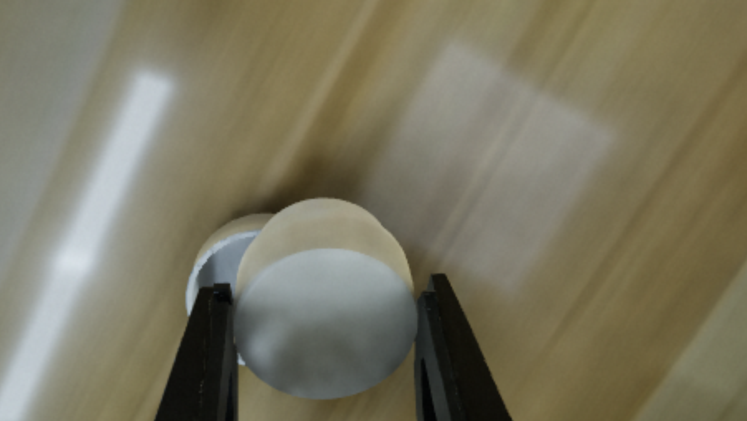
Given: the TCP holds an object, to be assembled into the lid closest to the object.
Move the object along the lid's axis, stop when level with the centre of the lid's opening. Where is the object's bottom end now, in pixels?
[322, 250]

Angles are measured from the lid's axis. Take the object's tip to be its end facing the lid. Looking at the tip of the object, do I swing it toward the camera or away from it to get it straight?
Away

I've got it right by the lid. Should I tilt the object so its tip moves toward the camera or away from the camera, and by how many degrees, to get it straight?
Tip away from the camera, 7°

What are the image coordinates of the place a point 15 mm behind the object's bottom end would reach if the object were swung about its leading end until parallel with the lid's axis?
[325, 292]

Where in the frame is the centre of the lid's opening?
[264, 301]

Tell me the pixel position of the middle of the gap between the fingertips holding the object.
[325, 299]

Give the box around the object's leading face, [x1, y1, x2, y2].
[253, 198, 391, 317]

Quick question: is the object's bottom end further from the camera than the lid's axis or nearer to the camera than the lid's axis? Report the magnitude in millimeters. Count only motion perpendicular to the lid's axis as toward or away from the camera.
12.3 mm nearer

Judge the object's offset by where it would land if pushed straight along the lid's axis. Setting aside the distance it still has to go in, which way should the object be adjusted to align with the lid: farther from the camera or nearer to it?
Farther

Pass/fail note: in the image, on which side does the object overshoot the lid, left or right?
Right

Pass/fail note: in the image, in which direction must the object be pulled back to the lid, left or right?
Left

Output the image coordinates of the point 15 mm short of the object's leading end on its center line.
[325, 300]

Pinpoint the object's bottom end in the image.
[323, 260]

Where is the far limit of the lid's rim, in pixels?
[263, 363]

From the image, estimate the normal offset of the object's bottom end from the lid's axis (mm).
17.3
